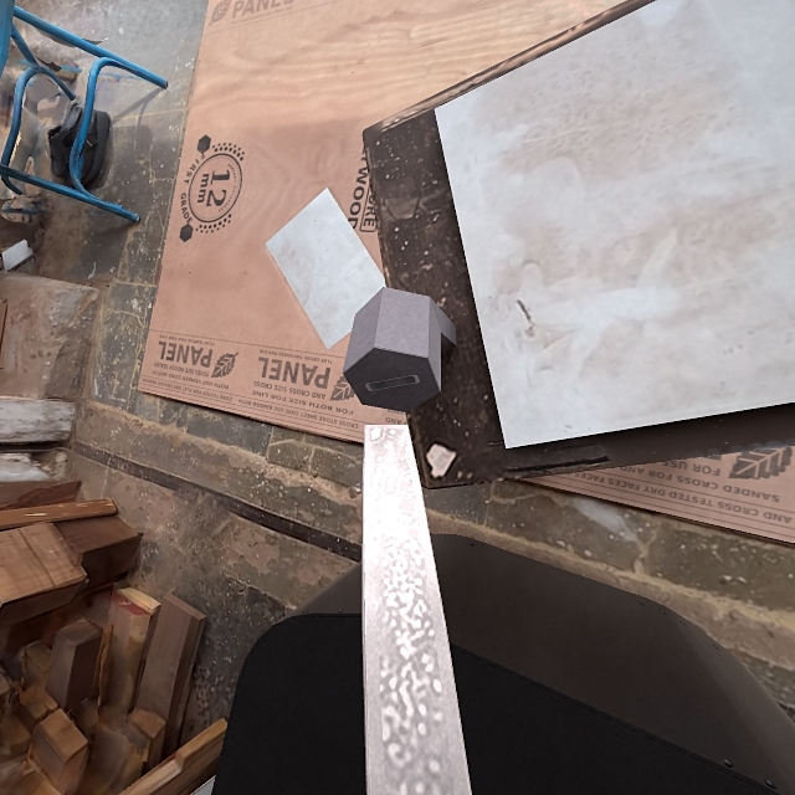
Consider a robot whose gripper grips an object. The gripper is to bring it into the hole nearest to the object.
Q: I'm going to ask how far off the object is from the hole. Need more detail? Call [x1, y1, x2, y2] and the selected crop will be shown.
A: [260, 340, 580, 660]
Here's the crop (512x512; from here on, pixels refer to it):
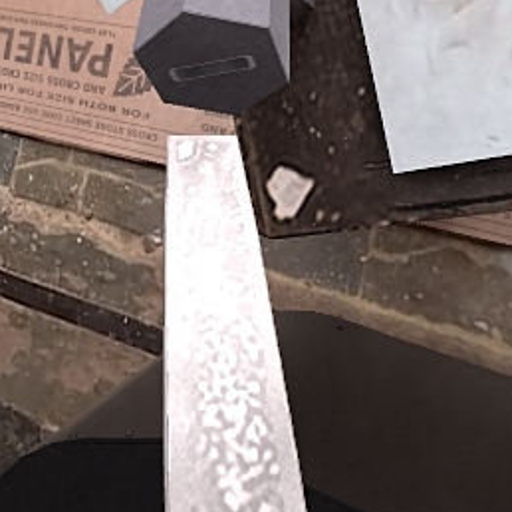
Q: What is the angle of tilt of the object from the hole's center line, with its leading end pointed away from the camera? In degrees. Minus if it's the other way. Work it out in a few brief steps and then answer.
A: If it were straight, the object would be seen about 55° from end-on
It's seen about 57° from end-on
Its tail end leans 57 - 55 = 2° away from the camera, so its leading end points towards the camera
=> -2
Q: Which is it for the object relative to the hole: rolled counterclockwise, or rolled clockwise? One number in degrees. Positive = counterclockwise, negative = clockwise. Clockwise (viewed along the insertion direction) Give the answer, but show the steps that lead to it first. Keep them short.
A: Across its leading end, its midline runs from (166, 138) to (237, 138)
Matched to the hole, that would run from (169, 147) to (235, 129)
So it's rolled about 27° clockwise
=> -27
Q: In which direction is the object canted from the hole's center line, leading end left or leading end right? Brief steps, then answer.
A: Leading end at (202, 138)
50 mm back along its center line: (219, 321)
If it were straight, that would be at (182, 319)
The difference has a component of 36.8 px right
At about 4.4 px/mm, that's 36.8 / 4.4 = 8.4 mm
Its tail end leans asin(8.4 / 50) = 10° that way, so its leading end points left
=> Left
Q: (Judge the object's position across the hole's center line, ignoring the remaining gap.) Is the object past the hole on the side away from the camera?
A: No
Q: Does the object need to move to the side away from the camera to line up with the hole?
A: Yes
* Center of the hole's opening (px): (211, 68)
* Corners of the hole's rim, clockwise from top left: (173, 69), (246, 56), (250, 67), (179, 80)
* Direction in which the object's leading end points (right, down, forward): [-0.10, -0.79, 0.61]
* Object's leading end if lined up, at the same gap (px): (203, 151)
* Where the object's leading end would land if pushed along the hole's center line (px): (211, 54)
